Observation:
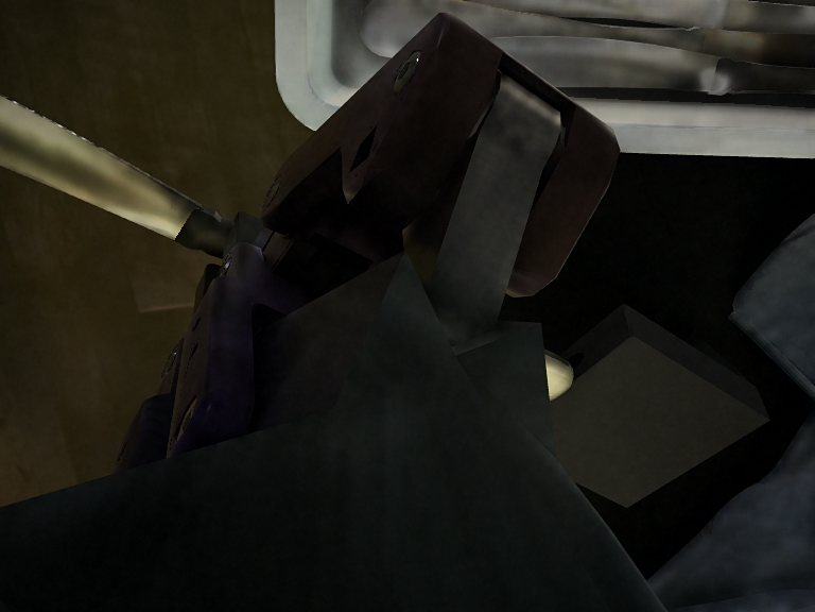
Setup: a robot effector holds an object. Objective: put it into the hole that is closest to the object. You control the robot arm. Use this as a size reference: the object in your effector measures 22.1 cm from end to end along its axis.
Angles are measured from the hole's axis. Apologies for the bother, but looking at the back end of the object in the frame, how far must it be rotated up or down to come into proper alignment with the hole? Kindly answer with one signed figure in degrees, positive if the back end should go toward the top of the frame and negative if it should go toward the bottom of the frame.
+3.4°
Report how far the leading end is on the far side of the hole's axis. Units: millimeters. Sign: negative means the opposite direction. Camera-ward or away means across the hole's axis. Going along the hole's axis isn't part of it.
-10.4
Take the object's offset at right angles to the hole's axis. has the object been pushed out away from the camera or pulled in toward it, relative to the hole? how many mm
pulled in toward the camera, 10.4 mm
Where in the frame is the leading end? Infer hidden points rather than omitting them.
(563, 390)
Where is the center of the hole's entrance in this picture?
(558, 374)
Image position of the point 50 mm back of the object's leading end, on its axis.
(428, 329)
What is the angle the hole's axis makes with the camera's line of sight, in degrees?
55.9°
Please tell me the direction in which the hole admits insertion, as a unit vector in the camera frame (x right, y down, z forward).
[0.81, 0.45, 0.37]
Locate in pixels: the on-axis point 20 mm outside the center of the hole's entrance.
(509, 346)
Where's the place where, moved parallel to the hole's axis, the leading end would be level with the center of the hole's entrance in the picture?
(570, 394)
